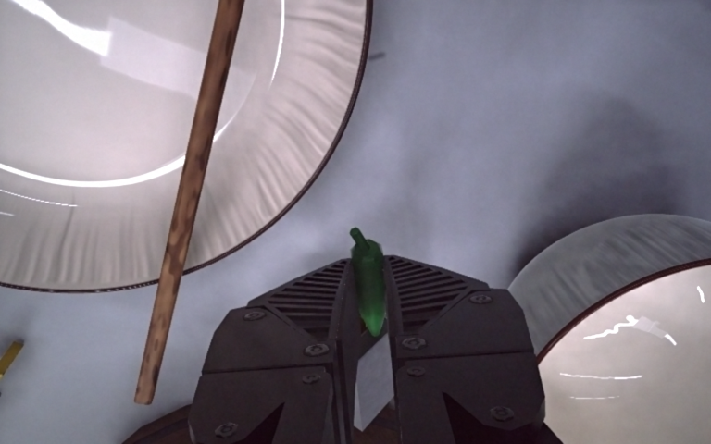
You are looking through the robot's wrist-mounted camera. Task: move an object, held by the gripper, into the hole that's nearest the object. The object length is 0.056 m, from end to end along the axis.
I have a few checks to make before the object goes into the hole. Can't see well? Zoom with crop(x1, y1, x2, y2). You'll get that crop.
crop(300, 240, 470, 410)
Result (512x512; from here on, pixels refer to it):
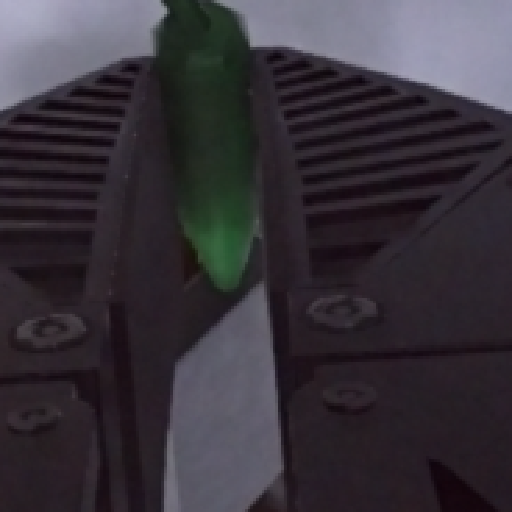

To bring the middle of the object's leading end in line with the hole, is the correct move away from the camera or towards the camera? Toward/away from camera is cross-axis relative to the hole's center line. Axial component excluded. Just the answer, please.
Away

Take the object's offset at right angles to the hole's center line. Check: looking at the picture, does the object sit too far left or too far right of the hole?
Too far right

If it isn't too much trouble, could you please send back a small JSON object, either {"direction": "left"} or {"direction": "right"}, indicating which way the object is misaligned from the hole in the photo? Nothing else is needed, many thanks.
{"direction": "right"}

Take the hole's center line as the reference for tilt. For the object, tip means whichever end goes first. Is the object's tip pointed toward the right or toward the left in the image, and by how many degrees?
Toward the right, 2°

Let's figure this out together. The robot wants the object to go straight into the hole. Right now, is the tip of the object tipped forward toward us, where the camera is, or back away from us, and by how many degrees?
Back away from us, 14 degrees.

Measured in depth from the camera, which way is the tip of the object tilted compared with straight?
Away from the camera
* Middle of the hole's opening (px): (151, 261)
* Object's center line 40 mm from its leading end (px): (204, 75)
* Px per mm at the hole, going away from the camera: 5.4

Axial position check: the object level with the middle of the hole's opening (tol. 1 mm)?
Yes
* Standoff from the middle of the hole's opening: 0.8 mm
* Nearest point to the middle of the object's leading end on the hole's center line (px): (150, 257)
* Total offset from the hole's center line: 11.1 mm
